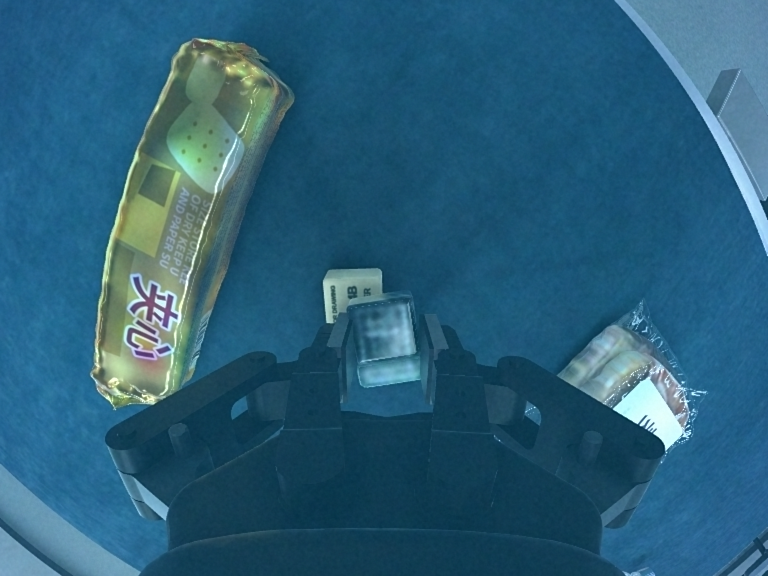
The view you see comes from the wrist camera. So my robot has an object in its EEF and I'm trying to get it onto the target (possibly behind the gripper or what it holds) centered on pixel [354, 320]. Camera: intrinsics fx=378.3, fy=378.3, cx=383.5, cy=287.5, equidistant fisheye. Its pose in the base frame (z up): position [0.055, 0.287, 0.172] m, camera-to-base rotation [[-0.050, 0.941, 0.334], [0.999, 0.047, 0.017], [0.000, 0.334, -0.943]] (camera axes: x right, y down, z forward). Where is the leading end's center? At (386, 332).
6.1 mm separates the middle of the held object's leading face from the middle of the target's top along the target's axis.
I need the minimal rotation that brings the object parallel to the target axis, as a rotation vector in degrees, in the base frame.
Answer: [-1, 9, 0]

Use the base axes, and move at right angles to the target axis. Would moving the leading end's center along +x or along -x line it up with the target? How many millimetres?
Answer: -x, 2.3 mm

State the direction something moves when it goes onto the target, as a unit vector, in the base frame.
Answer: [0.00, 0.00, -1.00]

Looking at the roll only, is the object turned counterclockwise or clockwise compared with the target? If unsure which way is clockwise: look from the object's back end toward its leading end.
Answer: counterclockwise

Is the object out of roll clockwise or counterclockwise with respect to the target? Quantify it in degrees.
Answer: counterclockwise, 8°

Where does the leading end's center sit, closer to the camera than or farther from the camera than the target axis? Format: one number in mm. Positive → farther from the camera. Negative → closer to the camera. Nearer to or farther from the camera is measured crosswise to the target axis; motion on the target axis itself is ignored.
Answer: +1.7

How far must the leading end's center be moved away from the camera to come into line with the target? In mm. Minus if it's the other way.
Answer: -1.7

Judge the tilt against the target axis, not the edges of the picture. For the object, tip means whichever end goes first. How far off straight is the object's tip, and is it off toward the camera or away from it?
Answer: 9°, away from the camera

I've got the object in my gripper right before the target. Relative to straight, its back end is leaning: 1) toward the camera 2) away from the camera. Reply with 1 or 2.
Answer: 1

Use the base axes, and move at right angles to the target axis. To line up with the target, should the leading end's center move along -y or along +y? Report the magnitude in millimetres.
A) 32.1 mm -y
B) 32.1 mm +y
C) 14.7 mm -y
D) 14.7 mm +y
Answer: C

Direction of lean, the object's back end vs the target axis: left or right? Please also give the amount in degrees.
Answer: left, 1°

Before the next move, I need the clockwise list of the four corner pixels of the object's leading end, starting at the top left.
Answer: (348, 298), (410, 288), (422, 364), (363, 373)

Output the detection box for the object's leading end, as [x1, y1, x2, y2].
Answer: [348, 288, 422, 373]

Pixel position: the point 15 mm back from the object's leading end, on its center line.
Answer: (386, 343)

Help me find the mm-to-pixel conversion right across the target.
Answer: 2.2

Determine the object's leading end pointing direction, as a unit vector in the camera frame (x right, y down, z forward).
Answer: [0.01, -0.18, 0.98]

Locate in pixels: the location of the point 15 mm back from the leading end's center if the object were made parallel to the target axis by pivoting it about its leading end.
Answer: (386, 348)

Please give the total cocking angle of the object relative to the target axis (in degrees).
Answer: 9°
